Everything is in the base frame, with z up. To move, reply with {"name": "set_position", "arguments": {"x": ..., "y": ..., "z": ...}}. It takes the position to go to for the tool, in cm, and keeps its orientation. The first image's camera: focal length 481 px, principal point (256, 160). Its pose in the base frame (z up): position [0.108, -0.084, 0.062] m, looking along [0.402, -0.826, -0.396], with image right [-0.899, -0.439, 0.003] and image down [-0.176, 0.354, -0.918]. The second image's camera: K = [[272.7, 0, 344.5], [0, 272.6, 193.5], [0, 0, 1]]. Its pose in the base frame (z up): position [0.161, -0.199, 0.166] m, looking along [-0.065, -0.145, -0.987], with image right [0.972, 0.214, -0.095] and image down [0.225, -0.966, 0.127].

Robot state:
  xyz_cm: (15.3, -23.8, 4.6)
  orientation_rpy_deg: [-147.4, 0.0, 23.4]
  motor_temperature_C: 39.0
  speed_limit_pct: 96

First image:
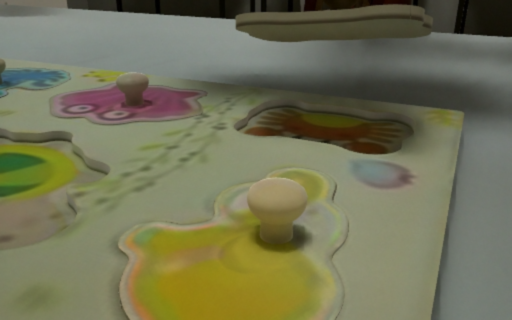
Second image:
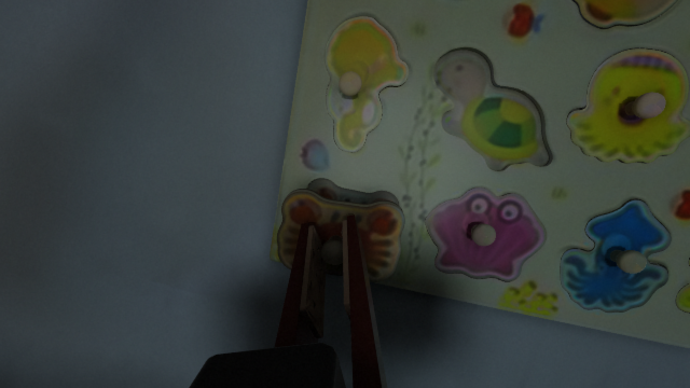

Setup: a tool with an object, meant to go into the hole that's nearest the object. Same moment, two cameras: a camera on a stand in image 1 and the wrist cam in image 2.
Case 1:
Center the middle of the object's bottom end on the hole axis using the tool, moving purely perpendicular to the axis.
{"name": "set_position", "arguments": {"x": 15.4, "y": -23.8, "z": 4.6}}

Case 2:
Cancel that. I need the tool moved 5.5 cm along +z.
{"name": "set_position", "arguments": {"x": 15.3, "y": -23.8, "z": 10.1}}
